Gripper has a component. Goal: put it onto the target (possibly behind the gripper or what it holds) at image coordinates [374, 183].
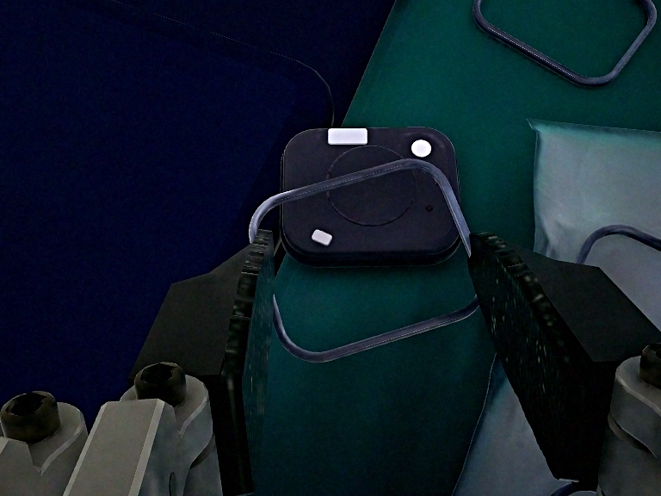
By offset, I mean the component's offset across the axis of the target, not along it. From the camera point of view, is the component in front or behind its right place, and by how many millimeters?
In front, 21 mm
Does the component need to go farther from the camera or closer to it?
Farther from the camera, by 21 mm.
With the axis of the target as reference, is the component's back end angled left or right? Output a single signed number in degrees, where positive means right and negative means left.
0.3
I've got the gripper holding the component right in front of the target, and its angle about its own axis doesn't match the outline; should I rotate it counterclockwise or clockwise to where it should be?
Rotate it 18.6° clockwise.
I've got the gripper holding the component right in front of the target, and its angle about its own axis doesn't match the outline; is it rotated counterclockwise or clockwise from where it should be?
It's rotated 18.6° counterclockwise from where it should be.
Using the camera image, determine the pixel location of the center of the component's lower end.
(365, 257)
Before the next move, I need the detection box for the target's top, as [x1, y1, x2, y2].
[289, 125, 459, 245]
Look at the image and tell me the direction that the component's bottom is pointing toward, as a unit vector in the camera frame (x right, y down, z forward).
[0.01, 0.36, 0.93]
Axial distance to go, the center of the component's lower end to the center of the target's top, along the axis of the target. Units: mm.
8 mm
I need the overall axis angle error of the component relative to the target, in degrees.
1.4°
